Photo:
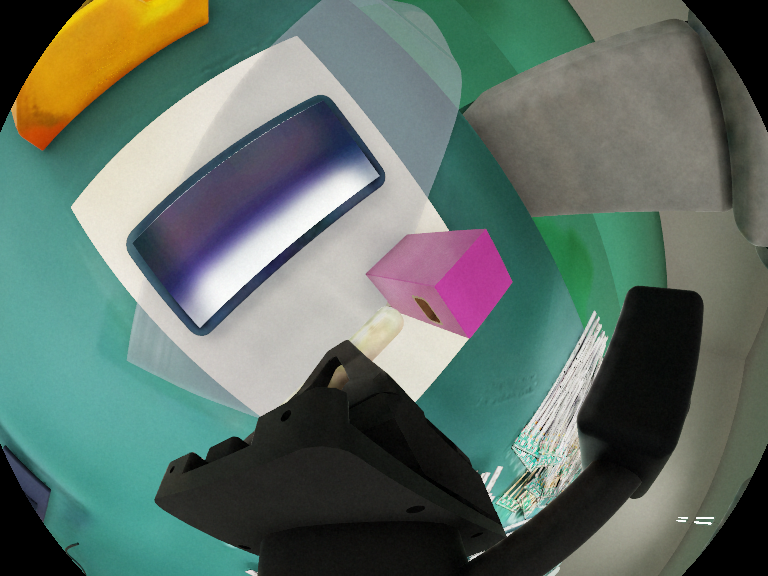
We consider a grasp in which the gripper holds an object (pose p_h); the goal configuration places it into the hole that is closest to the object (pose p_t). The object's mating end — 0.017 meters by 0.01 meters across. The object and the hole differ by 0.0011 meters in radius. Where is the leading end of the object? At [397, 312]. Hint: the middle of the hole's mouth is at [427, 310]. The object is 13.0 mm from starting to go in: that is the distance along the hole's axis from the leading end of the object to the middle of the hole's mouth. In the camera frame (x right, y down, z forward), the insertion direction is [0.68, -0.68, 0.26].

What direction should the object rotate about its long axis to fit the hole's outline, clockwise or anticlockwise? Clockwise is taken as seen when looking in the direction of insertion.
Anticlockwise

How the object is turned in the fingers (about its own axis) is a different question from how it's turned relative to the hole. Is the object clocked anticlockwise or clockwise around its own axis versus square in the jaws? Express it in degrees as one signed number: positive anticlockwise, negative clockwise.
-7

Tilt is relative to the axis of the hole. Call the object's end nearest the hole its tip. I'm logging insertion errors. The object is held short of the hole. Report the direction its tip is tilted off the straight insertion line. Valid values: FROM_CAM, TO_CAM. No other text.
FROM_CAM
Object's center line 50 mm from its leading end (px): [333, 376]
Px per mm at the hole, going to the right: 1.7
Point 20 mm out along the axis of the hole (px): [404, 335]
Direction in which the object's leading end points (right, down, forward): [0.68, -0.65, 0.32]
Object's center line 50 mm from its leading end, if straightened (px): [335, 377]
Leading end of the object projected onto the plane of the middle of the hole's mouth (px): [412, 296]
